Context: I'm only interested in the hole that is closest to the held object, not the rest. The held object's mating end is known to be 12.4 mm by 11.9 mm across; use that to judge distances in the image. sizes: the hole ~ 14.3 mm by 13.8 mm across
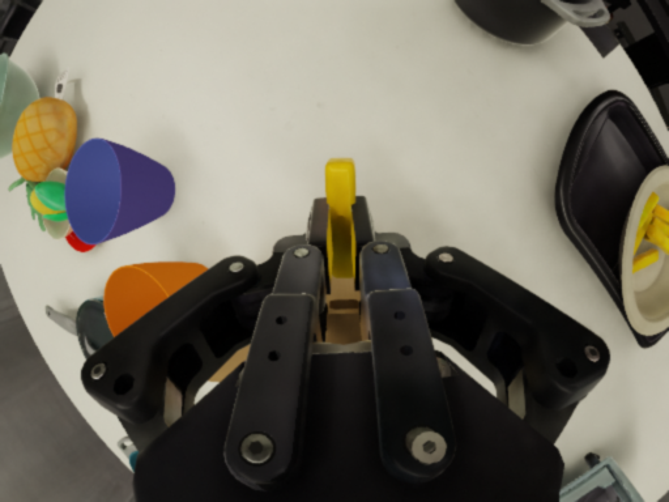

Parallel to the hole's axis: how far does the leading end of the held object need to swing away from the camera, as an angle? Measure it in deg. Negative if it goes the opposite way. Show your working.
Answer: If it were straight, the held object would be seen about 77° from end-on
It's seen about 55° from end-on
Its back end leans 77 - 55 = 22° nearer to the camera, so its leading end points further from the camera
Final answer: -22
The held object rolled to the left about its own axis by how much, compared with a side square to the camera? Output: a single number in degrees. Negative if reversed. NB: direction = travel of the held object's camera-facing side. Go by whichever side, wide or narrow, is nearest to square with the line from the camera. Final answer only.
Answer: 5
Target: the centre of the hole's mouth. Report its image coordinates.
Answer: (344, 304)
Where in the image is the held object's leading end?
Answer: (344, 273)
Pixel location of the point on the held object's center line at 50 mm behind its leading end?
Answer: (339, 167)
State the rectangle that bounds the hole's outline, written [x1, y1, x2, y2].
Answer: [329, 299, 359, 309]
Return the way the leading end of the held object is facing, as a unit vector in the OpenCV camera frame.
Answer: [0.05, 0.86, 0.51]
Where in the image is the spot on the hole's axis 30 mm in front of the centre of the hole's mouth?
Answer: (343, 241)
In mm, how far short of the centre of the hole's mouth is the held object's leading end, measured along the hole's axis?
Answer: 15.2 mm
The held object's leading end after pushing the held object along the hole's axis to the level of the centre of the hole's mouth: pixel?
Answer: (344, 304)
